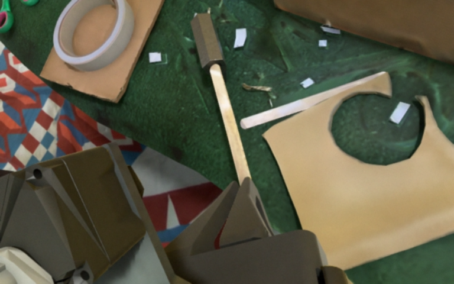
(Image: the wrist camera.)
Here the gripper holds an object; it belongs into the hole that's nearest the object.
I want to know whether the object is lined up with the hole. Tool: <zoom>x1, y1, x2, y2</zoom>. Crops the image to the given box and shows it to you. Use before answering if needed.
<zoom>180, 20, 280, 120</zoom>
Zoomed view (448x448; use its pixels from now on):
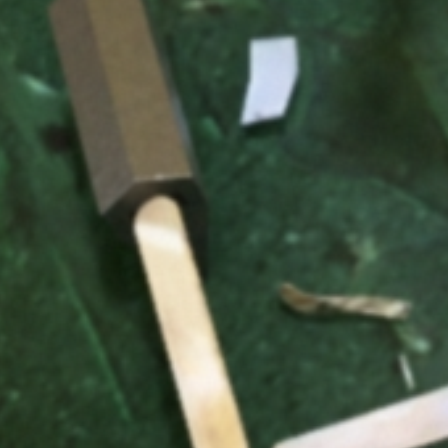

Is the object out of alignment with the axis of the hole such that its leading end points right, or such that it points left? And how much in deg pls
right, 0.3°

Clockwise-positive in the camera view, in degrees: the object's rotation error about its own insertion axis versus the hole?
-18.7°

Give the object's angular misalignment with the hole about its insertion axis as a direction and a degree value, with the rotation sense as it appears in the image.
anticlockwise 18.7 deg

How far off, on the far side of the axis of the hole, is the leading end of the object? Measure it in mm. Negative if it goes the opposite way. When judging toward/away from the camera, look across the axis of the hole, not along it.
-5.7

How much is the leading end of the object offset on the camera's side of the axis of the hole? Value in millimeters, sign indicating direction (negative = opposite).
+5.7

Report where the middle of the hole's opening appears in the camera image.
(155,210)

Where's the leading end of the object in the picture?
(152,203)

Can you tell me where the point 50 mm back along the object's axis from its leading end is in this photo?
(216,444)

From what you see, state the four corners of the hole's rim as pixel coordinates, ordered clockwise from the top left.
(123,216), (180,192), (187,203), (132,227)

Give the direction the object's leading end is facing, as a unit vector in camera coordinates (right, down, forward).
[-0.24, -0.91, 0.33]

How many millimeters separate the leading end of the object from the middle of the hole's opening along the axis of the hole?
2.2 mm

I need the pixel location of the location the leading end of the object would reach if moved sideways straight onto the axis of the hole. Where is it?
(158,219)

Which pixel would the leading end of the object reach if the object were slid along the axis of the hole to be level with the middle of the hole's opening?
(149,193)

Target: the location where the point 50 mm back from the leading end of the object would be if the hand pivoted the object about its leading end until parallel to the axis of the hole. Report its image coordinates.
(218,445)
